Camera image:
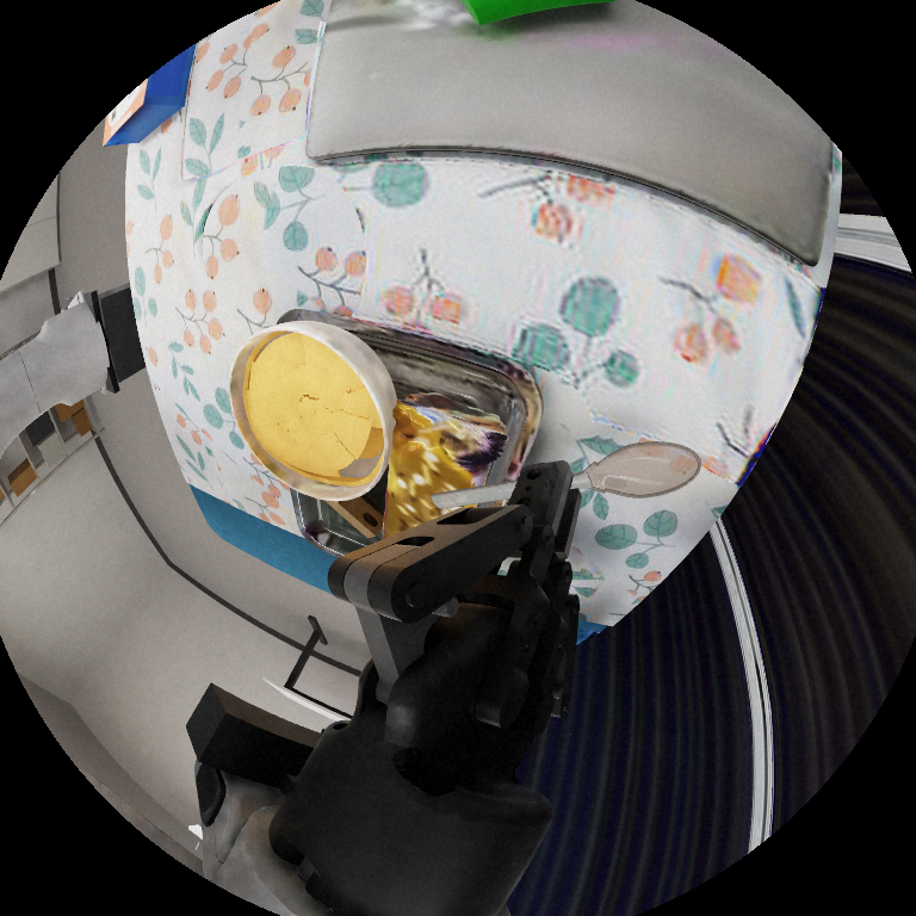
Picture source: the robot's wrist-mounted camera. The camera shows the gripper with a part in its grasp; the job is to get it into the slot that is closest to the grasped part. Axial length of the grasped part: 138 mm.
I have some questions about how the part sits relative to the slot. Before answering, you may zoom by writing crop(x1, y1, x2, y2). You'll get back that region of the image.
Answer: crop(290, 420, 490, 620)
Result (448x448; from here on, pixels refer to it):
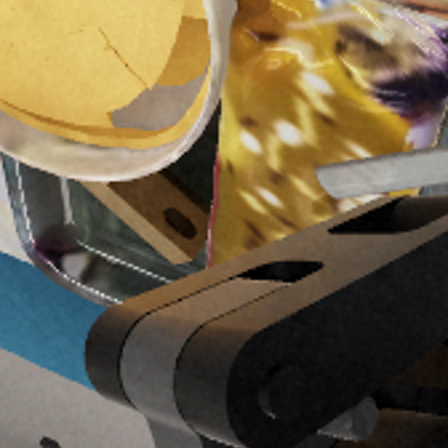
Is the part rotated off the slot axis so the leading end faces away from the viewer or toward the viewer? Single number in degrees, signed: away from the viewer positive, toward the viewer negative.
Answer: -15.8
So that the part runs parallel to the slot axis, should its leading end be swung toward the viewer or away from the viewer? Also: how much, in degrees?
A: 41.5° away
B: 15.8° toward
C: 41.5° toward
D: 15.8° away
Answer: D
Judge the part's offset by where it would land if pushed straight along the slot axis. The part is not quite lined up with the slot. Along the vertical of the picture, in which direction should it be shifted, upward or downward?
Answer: Upward
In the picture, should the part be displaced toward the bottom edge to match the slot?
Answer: No
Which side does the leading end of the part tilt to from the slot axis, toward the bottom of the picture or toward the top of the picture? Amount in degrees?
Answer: 8.7° up
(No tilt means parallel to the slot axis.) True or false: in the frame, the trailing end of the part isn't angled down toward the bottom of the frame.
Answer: False
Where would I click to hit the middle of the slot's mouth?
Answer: (180, 223)
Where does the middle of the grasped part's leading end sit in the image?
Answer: (323, 183)
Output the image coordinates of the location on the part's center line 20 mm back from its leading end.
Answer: (388, 175)
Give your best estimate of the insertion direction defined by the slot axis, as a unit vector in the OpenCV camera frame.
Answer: [-0.58, 0.28, 0.76]
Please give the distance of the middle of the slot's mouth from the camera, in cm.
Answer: 27.8 cm
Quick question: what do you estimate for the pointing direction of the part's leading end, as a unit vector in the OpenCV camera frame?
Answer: [-0.80, 0.17, 0.57]
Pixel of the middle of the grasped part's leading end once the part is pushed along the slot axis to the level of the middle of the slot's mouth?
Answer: (182, 229)
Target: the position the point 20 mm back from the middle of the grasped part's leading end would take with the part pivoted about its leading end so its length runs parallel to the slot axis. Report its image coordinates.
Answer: (369, 168)
